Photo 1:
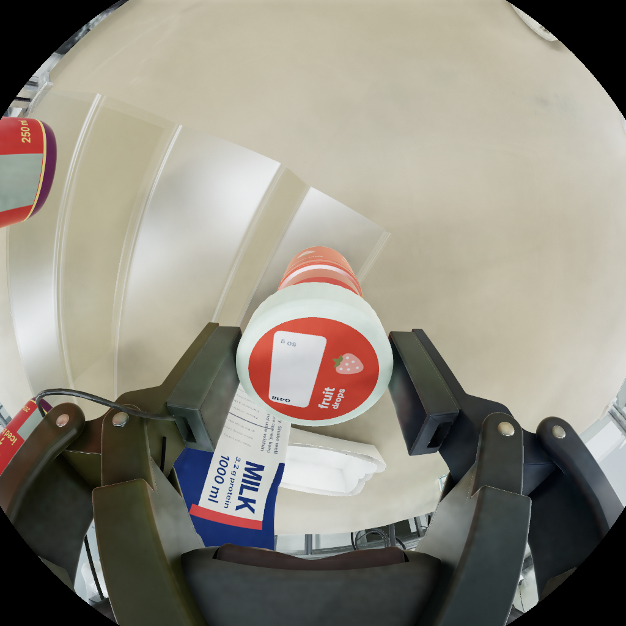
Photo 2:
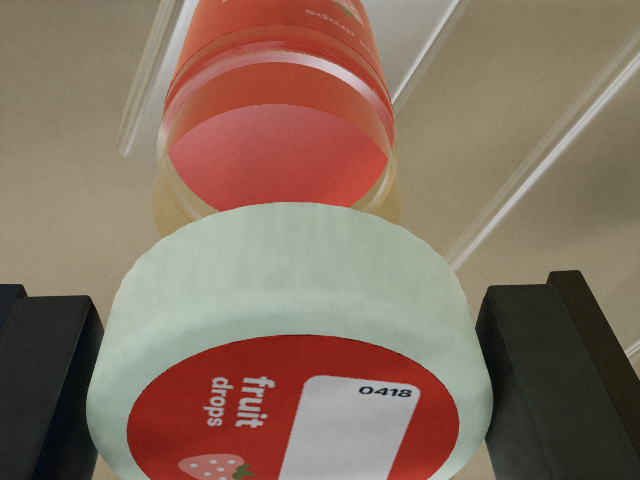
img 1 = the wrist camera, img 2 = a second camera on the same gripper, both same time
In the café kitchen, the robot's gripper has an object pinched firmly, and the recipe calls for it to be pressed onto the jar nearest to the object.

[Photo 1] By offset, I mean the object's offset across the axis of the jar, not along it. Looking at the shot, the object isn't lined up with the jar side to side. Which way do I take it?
Right
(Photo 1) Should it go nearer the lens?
No
